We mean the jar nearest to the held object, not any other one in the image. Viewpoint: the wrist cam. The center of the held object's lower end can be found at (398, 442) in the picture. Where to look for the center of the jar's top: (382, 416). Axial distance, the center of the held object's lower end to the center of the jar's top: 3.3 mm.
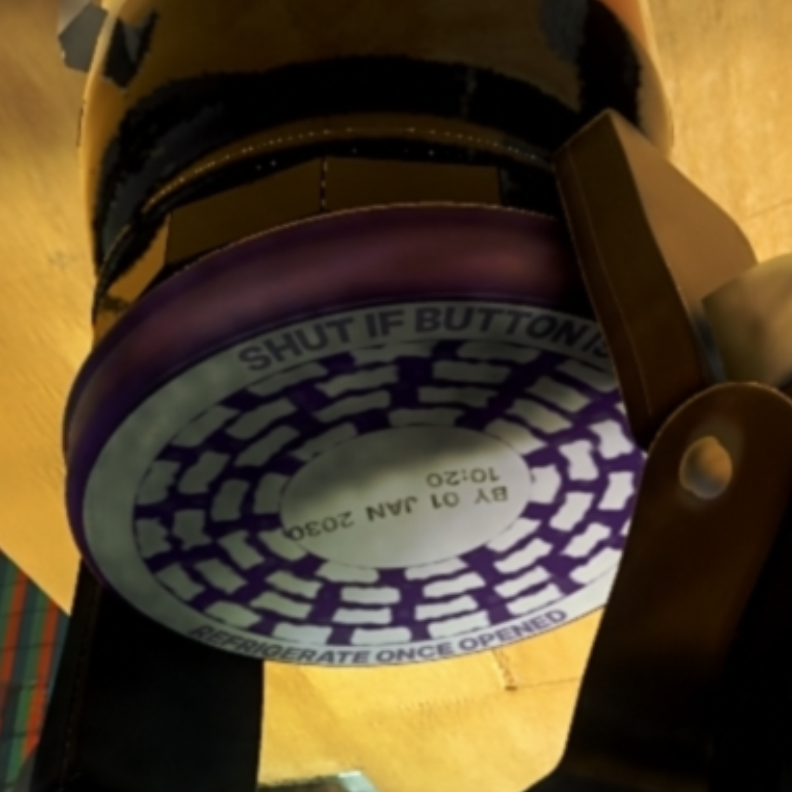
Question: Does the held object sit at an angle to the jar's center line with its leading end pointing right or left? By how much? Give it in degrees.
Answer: Left, 5°
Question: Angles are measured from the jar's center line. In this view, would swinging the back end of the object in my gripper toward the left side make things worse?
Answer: No
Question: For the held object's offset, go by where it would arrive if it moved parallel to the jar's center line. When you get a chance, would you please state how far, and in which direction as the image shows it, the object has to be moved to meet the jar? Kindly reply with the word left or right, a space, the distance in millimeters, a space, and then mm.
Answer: left 1.7 mm
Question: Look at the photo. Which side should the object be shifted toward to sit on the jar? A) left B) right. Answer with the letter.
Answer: A
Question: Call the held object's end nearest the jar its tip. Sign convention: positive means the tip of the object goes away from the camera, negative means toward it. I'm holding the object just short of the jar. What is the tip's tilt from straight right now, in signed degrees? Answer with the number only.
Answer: 2
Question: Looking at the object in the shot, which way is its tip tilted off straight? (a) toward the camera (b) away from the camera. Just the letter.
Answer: b
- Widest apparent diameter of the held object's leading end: 662 px
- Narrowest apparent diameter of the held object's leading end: 400 px
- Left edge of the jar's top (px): (91, 421)
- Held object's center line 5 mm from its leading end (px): (404, 482)
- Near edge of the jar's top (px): (376, 208)
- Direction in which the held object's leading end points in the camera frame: [-0.11, -0.76, 0.64]
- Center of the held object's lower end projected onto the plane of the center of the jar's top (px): (398, 416)
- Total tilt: 5°
